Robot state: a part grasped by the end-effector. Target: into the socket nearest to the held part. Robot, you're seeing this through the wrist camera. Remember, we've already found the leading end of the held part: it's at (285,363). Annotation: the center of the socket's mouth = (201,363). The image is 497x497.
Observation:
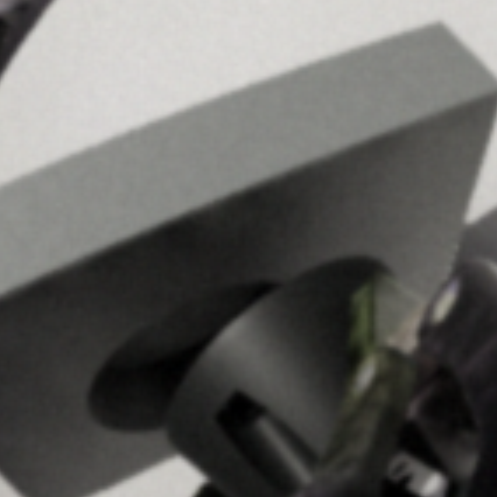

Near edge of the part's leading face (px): (257,300)
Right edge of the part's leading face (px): (393,281)
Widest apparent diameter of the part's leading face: 280 px
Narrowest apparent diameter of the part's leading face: 114 px
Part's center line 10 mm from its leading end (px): (312,395)
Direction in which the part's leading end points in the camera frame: [-0.58, -0.69, 0.42]
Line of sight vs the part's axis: 67°
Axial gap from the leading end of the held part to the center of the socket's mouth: 22.5 mm
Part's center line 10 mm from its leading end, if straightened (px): (307,399)
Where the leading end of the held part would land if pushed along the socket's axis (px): (240,287)
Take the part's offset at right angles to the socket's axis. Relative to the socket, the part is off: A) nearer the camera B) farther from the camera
A
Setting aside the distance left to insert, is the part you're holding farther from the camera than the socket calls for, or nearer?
Nearer
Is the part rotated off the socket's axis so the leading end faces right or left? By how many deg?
Left, 8°
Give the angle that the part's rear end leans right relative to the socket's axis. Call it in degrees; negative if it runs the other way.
8
